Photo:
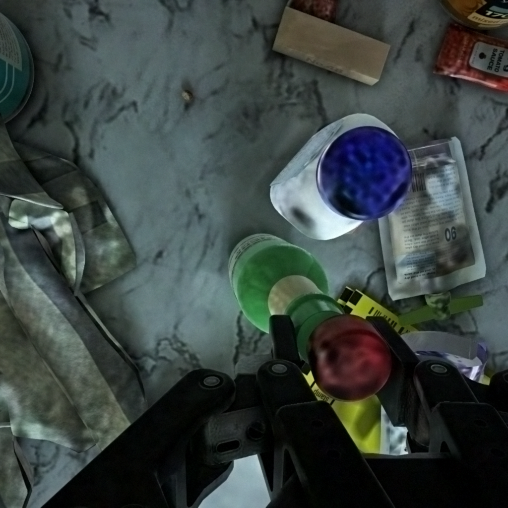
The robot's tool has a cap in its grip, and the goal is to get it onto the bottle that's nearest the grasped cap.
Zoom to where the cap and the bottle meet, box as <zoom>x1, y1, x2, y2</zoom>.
<zoom>280, 280, 400, 400</zoom>
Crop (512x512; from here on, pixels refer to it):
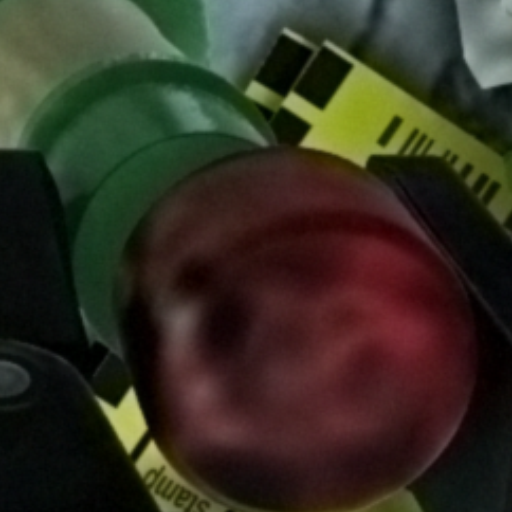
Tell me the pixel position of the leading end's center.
(268, 293)
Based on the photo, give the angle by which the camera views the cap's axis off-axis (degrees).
31
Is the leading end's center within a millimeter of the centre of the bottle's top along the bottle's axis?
No
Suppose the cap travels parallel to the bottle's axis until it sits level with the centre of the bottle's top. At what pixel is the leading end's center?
(231, 246)
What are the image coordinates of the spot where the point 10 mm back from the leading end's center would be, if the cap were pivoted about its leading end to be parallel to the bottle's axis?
(304, 340)
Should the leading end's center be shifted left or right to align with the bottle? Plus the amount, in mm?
3 mm left
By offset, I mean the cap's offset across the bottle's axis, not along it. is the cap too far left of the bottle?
no
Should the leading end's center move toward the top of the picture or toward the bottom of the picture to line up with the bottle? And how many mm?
1 mm down
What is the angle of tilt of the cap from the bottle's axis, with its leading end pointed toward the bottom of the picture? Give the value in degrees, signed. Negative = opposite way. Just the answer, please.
-8
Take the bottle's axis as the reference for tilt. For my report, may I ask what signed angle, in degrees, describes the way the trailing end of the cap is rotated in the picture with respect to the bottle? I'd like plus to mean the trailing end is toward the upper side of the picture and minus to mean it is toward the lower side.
-8°
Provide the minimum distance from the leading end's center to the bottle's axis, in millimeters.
3
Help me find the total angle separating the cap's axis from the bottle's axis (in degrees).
8
